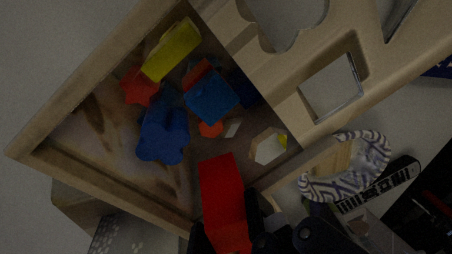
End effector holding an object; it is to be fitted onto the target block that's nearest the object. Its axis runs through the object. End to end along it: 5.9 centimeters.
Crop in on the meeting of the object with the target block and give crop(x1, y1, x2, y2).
crop(80, 34, 300, 254)
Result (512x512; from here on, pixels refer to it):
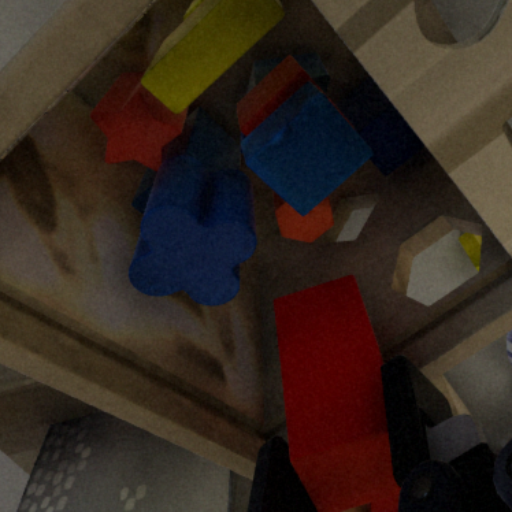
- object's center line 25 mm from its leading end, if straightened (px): (334, 371)
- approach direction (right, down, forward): [-0.17, -0.53, 0.83]
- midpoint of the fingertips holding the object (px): (351, 420)
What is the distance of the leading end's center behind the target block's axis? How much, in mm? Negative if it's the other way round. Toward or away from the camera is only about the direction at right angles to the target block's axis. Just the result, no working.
+7.9
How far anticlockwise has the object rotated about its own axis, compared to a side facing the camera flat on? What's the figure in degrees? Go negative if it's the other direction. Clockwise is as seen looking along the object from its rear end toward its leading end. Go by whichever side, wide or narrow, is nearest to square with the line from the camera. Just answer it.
+6
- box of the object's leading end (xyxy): [271, 272, 370, 353]
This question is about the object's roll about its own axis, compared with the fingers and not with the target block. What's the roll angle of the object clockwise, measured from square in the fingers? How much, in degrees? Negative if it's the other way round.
+25
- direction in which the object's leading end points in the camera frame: [-0.18, -0.52, 0.84]
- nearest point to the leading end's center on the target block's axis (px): (321, 298)
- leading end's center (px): (323, 314)
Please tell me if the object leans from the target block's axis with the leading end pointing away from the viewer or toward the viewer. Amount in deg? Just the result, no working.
1° away
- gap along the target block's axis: 52.0 mm
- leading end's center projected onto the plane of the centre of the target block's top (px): (307, 233)
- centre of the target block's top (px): (305, 218)
